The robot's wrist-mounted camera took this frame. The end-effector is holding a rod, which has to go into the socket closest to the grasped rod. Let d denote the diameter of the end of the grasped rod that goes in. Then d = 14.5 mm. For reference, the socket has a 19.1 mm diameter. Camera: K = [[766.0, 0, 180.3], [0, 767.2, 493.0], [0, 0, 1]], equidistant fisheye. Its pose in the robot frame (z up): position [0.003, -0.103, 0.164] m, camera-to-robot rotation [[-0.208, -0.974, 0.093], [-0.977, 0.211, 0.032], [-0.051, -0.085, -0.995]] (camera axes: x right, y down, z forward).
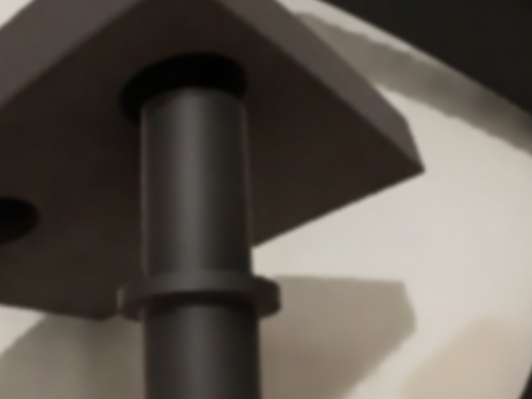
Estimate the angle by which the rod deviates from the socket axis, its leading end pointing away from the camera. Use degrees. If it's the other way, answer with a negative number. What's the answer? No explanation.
-4
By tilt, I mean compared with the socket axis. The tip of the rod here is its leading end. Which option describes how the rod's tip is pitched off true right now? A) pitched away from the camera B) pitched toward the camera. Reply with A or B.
B
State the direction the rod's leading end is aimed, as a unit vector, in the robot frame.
[0.98, -0.19, 0.10]
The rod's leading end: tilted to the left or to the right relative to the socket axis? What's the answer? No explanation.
Right
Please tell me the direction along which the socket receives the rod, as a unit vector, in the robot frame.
[1.00, 0.00, 0.00]
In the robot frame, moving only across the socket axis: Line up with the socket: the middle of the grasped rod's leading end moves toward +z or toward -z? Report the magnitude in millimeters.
0.8 mm -z
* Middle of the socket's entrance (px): [184, 93]
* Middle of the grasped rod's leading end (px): [193, 112]
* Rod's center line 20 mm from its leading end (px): [197, 242]
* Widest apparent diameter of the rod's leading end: 103 px
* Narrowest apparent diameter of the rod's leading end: 46 px
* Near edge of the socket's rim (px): [173, 56]
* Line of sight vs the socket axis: 56 degrees
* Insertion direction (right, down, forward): [-0.21, -0.97, 0.09]
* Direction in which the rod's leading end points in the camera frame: [-0.03, -1.00, -0.01]
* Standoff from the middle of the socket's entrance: 4.2 mm
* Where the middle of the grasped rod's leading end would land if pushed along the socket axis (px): [187, 89]
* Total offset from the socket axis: 0.9 mm
